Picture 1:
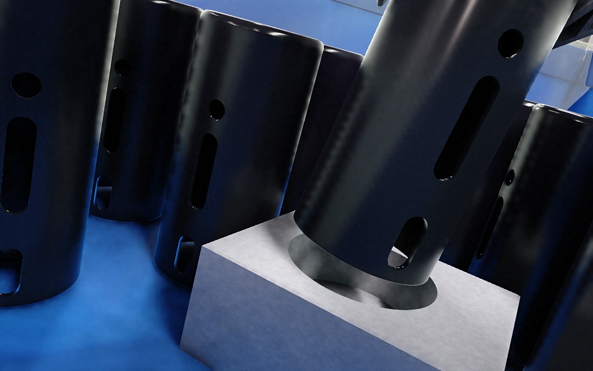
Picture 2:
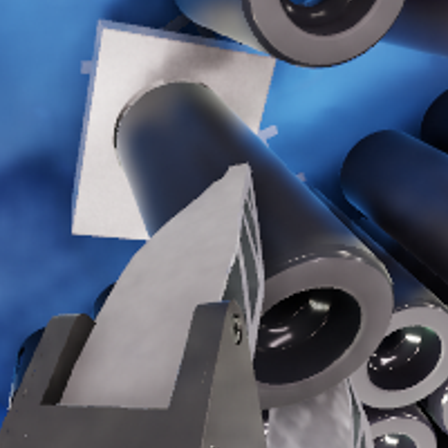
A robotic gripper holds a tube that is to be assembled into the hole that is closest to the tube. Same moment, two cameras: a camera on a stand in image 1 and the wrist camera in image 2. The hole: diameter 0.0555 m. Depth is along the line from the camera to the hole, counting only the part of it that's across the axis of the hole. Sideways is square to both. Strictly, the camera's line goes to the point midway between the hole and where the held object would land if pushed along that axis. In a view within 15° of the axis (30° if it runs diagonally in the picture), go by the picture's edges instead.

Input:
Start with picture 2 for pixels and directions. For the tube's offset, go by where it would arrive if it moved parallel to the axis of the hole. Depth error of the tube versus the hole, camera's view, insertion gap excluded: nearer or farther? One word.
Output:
nearer

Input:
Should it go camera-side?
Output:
No.

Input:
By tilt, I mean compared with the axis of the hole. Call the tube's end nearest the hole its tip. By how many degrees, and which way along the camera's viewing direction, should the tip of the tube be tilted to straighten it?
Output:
9° away from the camera

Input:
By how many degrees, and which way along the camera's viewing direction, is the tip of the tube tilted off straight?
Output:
9° toward the camera

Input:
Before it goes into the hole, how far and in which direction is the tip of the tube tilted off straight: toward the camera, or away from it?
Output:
9° toward the camera
